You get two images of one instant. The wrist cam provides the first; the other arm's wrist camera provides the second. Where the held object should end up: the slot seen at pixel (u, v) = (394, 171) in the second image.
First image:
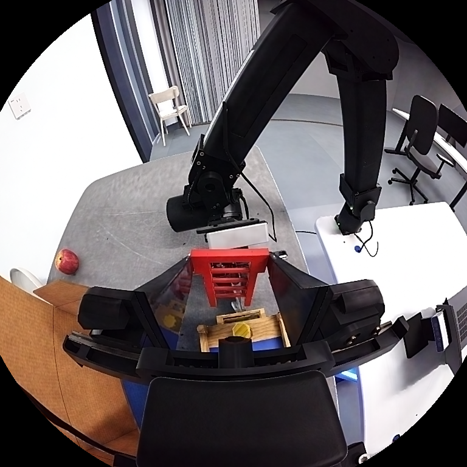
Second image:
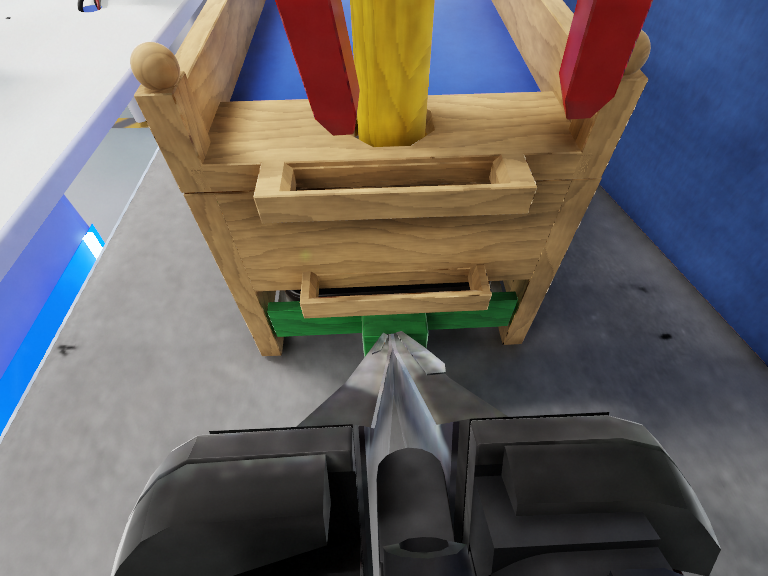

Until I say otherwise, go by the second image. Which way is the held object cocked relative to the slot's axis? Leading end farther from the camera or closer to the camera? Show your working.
Leading end at (456, 120)
10 mm back along its center line: (457, 65)
If it were straight, that would be at (464, 58)
The difference has a component of 5.5 px closer to the camera
At about 3.04 px/mm, that's 5.5 / 3.04 = 1.8 mm
Its top leans asin(1.8 / 10) = 10° that way, so its leading end points farther from the camera
Answer: farther
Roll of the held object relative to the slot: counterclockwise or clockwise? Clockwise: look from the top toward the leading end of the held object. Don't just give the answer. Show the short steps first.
Across its leading end, its midline runs from (330, 129) to (592, 110)
Matched to the slot, that would run from (330, 138) to (588, 100)
So it's rolled about 6° clockwise
Answer: clockwise
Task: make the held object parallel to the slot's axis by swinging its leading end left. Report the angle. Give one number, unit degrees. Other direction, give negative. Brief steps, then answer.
Leading end at (456, 120)
10 mm back along its center line: (457, 65)
If it were straight, that would be at (464, 58)
The difference has a component of 7.0 px left
At about 6.71 px/mm, that's 7.0 / 6.71 = 1.0 mm
Its top leans asin(1.0 / 10) = 6° that way, so its leading end points right
Answer: 6
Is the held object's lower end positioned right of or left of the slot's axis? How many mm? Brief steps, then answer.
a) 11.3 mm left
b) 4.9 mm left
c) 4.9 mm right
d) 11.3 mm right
Leading end at (456, 120), slot at (394, 171)
Gap along the axis ≈ 20.1 mm
Pushed straight in, it lands at (444, 210)
Its miss has a component of 52.0 px right
Scale that way ≈ 4.61 px/mm
Offset = 52.0 / 4.61 = 11.3 mm
Answer: d
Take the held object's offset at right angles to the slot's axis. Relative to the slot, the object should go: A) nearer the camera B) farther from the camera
B
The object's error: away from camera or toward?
Toward the camera.
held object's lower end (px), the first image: (230, 305)
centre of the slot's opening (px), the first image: (240, 317)
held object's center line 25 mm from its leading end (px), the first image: (230, 296)
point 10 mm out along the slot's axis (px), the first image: (240, 316)
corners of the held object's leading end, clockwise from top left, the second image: (332, 119), (589, 100), (595, 120), (329, 138)
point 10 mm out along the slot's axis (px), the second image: (394, 131)
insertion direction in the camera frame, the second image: [0.01, 0.62, 0.79]
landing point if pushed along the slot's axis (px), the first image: (231, 308)
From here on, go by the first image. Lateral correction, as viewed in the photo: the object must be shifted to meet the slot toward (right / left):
Right
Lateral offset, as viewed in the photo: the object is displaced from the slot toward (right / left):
Left
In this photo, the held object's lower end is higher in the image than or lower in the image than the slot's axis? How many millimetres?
12.0 mm higher
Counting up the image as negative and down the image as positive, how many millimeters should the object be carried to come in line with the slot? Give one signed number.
+12.0 mm
